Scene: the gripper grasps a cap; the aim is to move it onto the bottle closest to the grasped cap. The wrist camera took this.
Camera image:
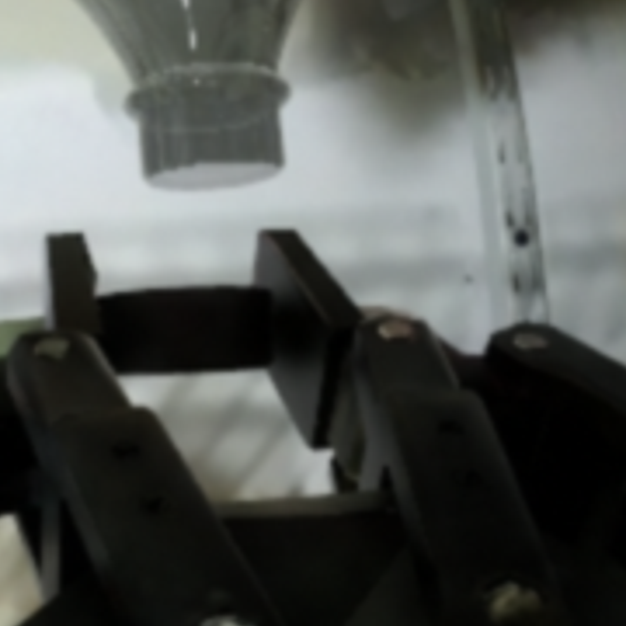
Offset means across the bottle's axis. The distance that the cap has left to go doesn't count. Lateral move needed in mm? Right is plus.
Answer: 6.6 mm

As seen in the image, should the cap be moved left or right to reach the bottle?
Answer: Right

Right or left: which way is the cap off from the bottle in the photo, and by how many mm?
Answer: Left, 6.6 mm
